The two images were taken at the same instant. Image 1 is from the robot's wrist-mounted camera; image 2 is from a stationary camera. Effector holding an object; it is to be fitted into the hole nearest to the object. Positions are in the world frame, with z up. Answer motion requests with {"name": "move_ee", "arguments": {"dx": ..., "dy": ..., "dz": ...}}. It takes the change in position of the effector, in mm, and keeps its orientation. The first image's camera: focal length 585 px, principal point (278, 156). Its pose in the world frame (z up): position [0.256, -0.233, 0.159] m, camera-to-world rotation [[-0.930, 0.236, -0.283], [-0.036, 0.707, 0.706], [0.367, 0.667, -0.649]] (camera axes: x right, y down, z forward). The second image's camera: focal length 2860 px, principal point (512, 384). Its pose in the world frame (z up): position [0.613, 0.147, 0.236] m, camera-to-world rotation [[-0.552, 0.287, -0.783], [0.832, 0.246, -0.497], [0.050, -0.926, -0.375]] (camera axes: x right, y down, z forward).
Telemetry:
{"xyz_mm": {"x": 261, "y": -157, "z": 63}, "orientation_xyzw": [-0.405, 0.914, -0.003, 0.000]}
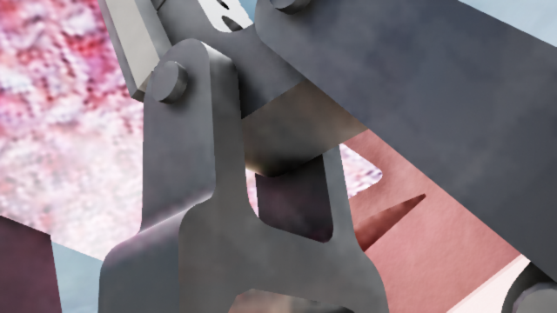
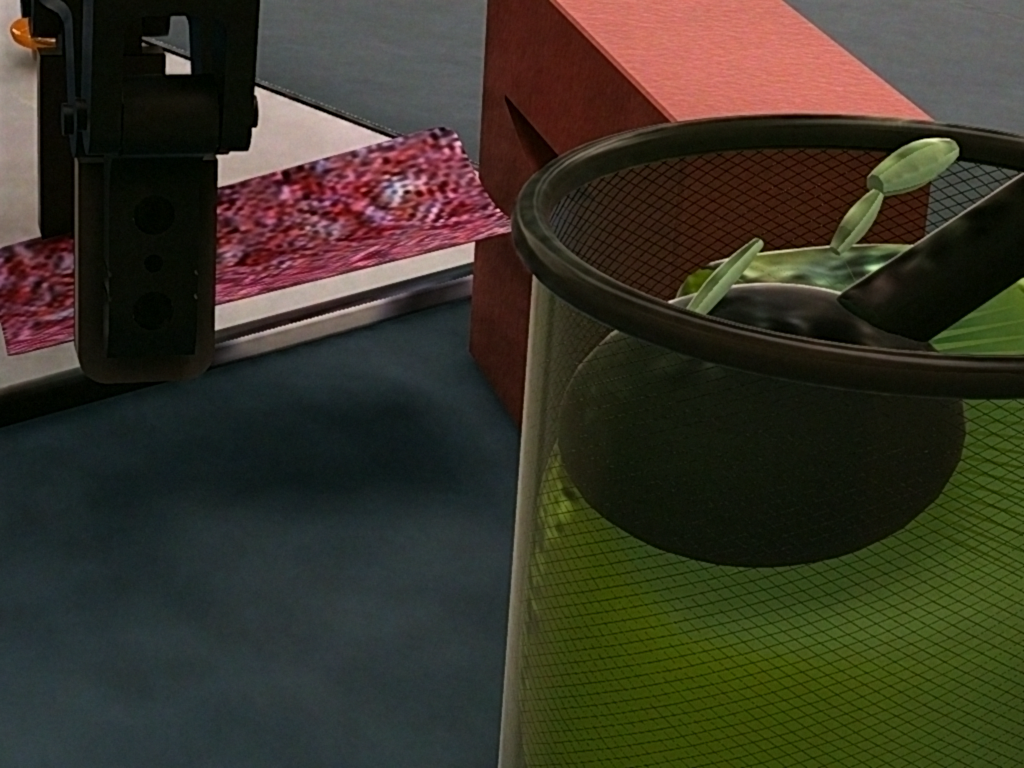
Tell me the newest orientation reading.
[-0.405, 0.914, -0.003, 0.000]
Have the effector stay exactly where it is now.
{"name": "move_ee", "arguments": {"dx": 0, "dy": 0, "dz": 0}}
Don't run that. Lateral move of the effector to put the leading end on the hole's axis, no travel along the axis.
{"name": "move_ee", "arguments": {"dx": 0, "dy": 0, "dz": 4}}
